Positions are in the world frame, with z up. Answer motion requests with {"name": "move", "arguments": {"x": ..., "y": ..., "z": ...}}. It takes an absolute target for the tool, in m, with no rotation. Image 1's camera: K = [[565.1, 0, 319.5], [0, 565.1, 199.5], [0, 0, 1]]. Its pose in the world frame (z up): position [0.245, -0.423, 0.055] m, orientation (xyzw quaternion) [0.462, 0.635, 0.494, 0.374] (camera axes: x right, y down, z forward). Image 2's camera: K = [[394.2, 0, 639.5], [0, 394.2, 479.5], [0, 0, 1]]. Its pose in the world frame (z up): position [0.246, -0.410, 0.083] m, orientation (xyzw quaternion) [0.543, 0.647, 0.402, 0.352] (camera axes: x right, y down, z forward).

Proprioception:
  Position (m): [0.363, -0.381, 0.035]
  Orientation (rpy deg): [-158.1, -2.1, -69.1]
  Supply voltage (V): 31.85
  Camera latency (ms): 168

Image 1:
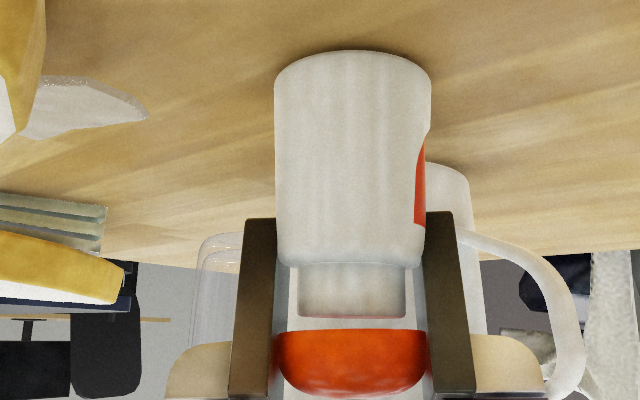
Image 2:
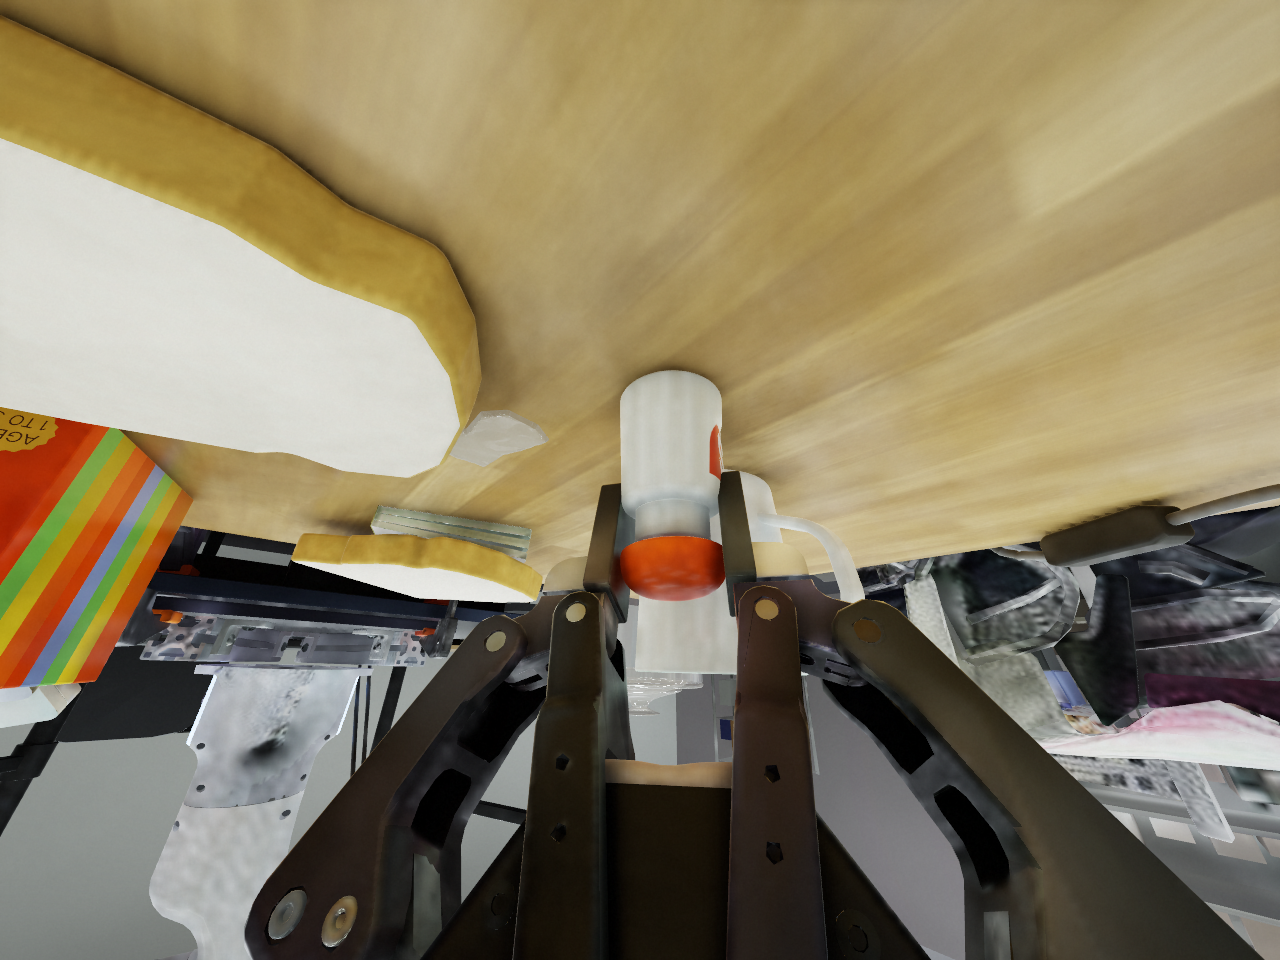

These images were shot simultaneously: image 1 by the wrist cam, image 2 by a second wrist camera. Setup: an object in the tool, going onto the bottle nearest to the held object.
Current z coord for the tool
0.035 m
